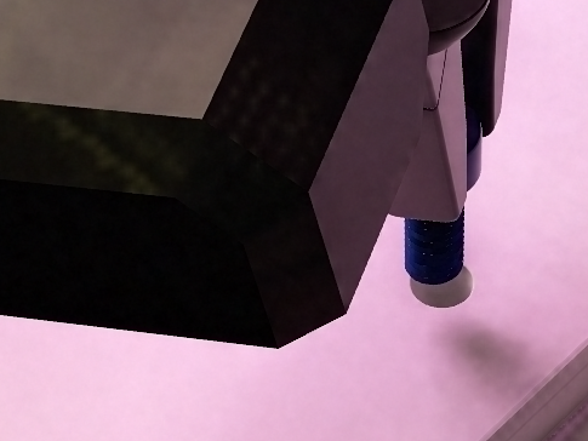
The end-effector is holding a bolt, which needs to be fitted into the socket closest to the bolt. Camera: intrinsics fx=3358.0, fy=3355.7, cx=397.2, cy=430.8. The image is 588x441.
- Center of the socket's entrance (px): [441, 282]
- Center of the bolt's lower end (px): [434, 264]
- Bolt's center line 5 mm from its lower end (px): [434, 241]
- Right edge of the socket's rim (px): [473, 283]
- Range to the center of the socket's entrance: 48.3 cm
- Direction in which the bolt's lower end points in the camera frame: [0.00, 0.61, 0.79]
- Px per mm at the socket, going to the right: 7.0
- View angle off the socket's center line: 40 deg
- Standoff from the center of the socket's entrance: 8.5 mm
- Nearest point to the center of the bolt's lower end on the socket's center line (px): [442, 244]
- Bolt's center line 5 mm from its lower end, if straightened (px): [434, 241]
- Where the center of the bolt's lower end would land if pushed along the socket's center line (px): [433, 302]
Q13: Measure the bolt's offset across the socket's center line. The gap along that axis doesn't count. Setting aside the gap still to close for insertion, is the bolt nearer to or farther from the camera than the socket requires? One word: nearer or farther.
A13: nearer
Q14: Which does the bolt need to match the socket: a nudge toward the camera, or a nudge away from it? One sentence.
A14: It needs a nudge away from the camera.
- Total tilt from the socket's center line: 1 deg
